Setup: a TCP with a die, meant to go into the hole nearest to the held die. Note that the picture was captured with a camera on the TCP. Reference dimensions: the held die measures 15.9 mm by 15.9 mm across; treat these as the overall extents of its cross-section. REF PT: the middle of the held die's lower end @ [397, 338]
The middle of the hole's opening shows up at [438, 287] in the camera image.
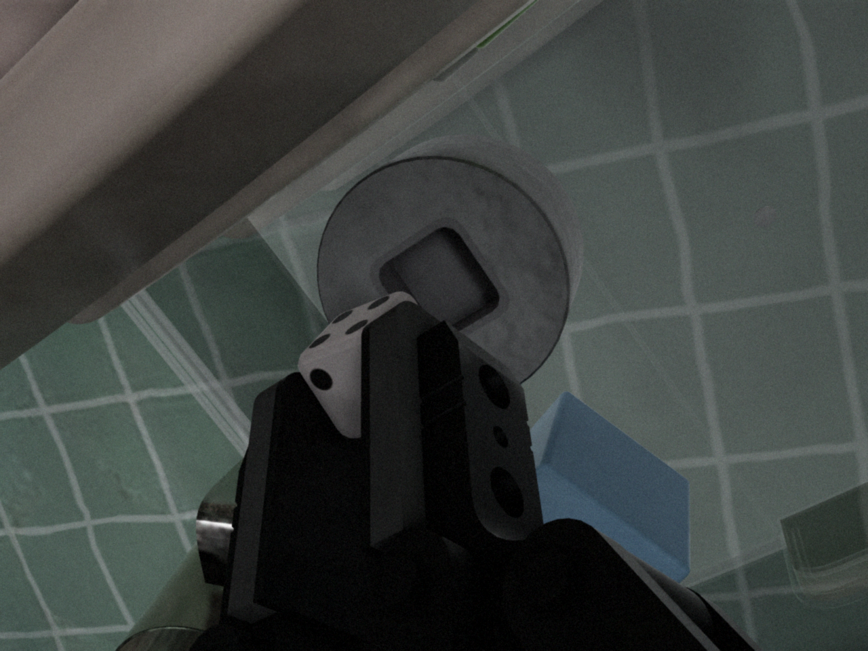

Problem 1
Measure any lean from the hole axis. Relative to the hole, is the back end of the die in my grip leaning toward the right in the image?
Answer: No
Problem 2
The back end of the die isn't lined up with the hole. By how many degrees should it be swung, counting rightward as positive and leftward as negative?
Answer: +8°
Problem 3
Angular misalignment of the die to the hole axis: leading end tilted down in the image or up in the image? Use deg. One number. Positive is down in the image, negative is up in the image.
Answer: -10
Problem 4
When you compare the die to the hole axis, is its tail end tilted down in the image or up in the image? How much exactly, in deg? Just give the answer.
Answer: Down, 10 degrees
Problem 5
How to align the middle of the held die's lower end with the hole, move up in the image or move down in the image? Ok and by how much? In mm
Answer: Down, 1.5 mm
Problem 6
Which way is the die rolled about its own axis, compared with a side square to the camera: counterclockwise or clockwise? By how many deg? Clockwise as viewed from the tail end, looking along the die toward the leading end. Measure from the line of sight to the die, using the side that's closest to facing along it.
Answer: Clockwise, 25 degrees
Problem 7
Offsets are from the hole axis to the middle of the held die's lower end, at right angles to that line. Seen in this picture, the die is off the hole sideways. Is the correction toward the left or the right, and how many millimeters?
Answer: Toward the left, 1.1 mm
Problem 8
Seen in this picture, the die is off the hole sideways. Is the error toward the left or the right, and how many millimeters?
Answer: Toward the right, 1.1 mm
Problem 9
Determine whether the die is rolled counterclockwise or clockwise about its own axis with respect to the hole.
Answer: Clockwise
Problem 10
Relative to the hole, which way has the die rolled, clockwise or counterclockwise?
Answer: Clockwise
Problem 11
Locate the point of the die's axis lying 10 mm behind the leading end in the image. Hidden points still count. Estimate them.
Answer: [370, 372]
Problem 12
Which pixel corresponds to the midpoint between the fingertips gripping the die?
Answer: [374, 411]
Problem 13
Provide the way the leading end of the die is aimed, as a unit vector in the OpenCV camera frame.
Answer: [0.38, -0.49, 0.79]
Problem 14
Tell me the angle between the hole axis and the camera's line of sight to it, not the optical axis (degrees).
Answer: 23 degrees
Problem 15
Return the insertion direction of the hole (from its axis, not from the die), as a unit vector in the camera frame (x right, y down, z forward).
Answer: [0.25, -0.35, 0.90]
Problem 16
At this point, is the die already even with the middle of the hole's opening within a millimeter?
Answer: No
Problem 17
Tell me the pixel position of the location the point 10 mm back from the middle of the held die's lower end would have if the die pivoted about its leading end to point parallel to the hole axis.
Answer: [378, 362]
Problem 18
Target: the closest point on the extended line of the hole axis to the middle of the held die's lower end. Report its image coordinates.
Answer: [390, 347]
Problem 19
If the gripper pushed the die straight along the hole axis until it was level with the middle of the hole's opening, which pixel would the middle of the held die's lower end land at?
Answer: [444, 279]
